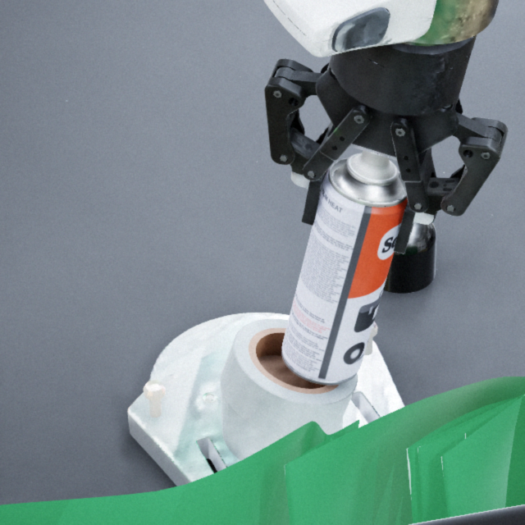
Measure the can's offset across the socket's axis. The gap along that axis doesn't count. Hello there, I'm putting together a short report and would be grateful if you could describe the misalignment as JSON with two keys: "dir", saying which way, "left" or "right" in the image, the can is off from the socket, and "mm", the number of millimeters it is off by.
{"dir": "right", "mm": 14}
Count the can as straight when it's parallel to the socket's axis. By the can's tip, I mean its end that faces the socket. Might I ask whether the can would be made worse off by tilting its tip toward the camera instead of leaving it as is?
No
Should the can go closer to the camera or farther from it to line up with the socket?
Closer
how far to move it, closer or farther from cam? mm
closer, 6 mm
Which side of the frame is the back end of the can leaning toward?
Left
